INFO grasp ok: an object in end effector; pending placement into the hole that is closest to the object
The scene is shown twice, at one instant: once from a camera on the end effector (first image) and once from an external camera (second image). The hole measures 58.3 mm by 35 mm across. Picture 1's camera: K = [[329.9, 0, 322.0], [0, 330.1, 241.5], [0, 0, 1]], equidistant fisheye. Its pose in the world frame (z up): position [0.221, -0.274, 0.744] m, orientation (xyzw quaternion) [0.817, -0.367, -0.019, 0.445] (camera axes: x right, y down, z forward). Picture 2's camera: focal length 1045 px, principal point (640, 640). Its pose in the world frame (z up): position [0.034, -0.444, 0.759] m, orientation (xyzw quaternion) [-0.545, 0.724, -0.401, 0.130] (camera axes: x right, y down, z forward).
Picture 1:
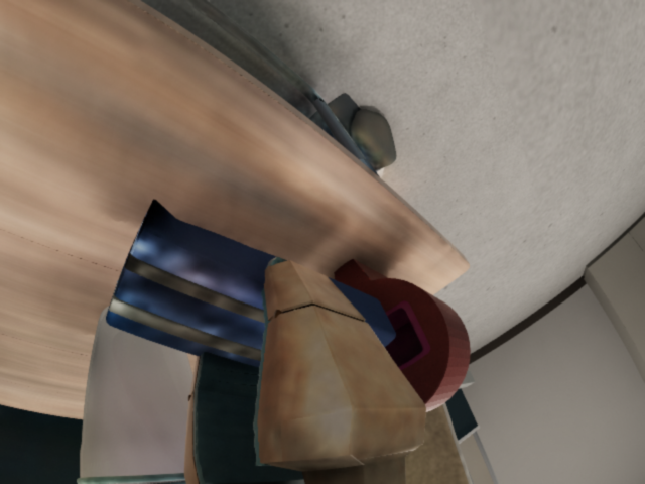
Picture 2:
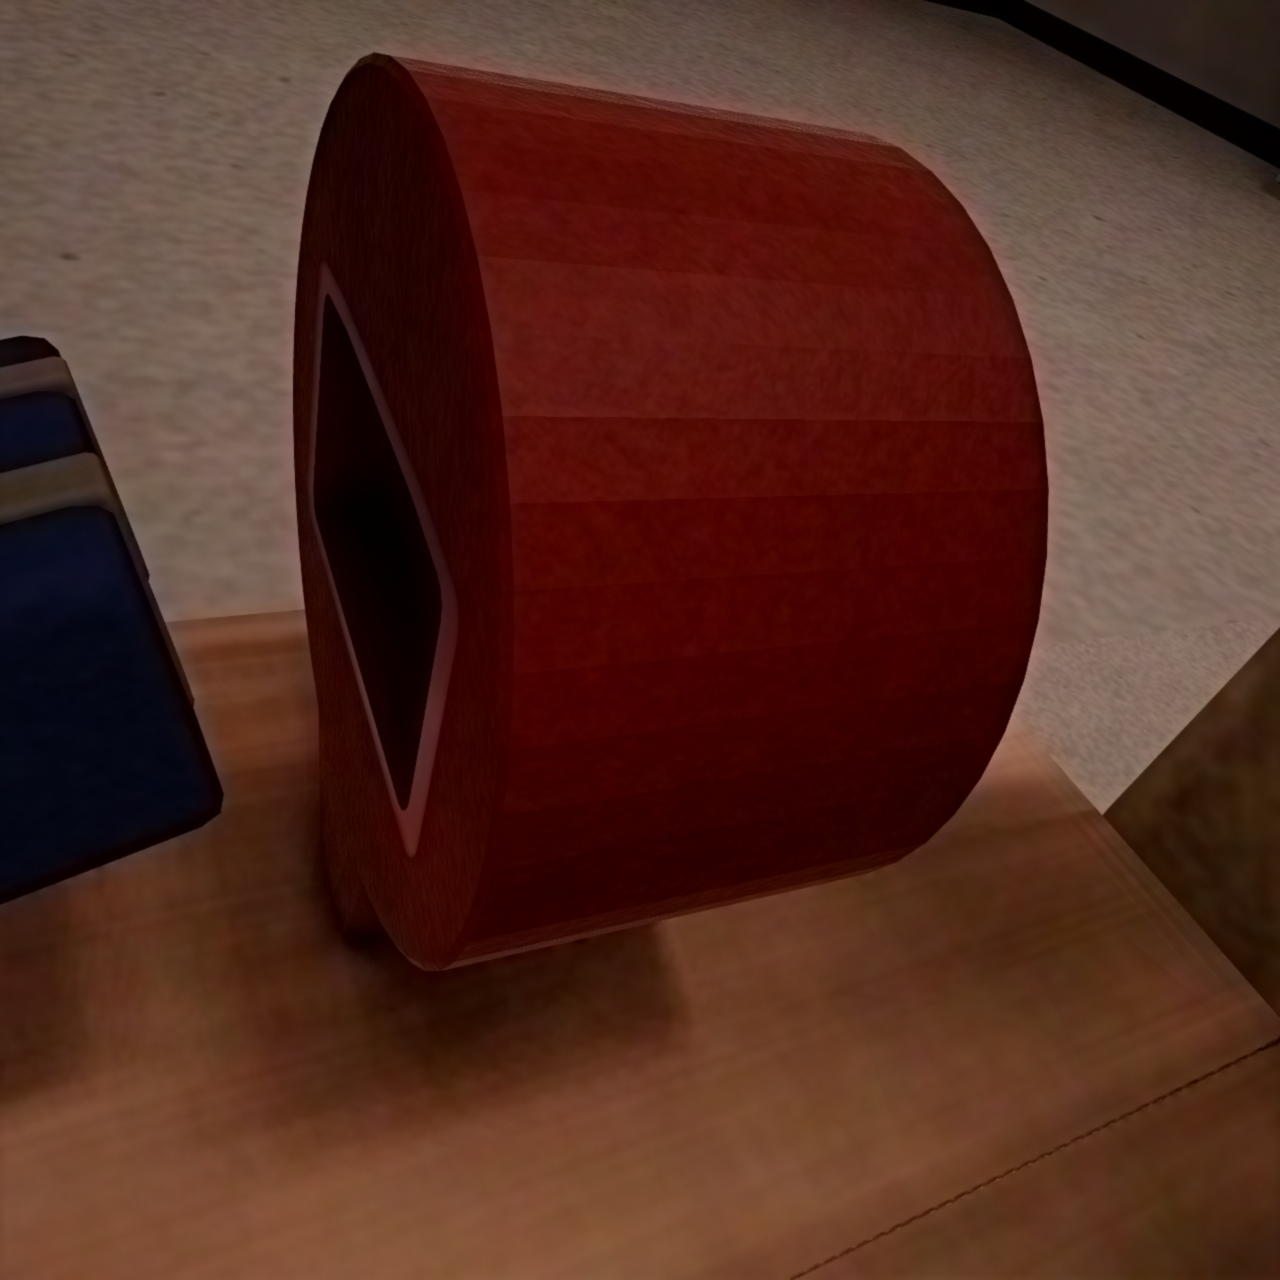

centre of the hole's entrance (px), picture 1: (377, 349)
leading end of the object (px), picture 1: (358, 346)
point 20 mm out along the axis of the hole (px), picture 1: (362, 347)
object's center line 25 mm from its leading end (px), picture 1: (327, 337)
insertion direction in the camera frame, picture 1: [0.62, 0.33, 0.71]
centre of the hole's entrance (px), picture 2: (363, 535)
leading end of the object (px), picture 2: (137, 549)
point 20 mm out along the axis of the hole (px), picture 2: (176, 543)
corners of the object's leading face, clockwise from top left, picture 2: (49, 314), (141, 548), (239, 821), (131, 550)
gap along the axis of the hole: 24 mm
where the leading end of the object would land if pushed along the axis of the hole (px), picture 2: (363, 540)
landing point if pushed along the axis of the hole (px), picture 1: (377, 349)

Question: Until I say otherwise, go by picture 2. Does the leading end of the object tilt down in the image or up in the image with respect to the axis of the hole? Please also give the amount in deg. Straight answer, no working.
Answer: 15° up

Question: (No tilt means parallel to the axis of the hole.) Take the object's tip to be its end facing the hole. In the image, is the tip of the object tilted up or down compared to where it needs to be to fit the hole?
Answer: up

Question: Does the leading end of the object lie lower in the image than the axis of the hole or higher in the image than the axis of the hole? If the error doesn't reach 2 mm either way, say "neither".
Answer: neither

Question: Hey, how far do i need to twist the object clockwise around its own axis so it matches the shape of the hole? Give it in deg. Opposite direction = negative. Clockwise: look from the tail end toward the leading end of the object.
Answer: 9

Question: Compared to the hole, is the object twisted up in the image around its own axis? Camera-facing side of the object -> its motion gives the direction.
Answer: yes

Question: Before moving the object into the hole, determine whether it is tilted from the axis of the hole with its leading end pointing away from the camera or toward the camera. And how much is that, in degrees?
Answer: 2° toward
